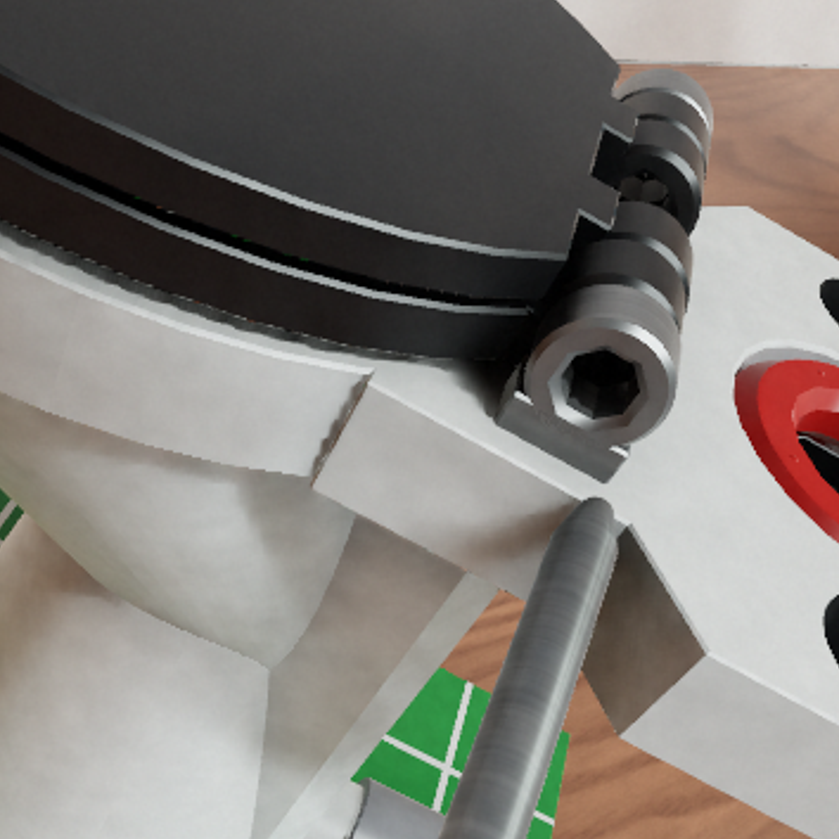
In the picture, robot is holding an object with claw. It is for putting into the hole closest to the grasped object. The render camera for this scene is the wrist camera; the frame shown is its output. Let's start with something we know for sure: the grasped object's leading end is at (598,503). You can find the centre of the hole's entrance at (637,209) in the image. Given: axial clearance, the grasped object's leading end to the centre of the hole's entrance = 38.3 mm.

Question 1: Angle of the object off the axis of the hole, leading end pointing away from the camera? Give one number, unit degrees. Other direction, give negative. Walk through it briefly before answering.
If it were straight, the object would be seen about 37° from end-on
It's seen about 42° from end-on
Its back end leans 42 - 37 = 5° further from the camera, so its leading end points nearer to the camera
Answer: -5
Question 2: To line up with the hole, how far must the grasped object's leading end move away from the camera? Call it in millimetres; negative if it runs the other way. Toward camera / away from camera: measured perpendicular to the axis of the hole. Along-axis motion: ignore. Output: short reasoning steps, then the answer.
Leading end at (598,503), hole at (637,209)
Gap along the axis ≈ 38.3 mm
Pushed straight in, it lands at (639,297)
Its miss has a component of 86.8 px further from the camera
Scale that way ≈ 8.85 px/mm
Offset = 86.8 / 8.85 = 9.8 mm
Answer: -9.8
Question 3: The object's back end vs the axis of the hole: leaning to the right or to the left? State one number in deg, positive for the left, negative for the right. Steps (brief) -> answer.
Leading end at (598,503)
30 mm back along its center line: (510,757)
If it were straight, that would be at (550,747)
The difference has a component of 36.9 px to the left
At about 13.48 px/mm, that's 36.9 / 13.48 = 2.7 mm
Its back end leans asin(2.7 / 30) = 5° that way, so its leading end points to the right
Answer: 5
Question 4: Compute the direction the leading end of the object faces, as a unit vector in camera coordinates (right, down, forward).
[0.35, -0.73, 0.58]
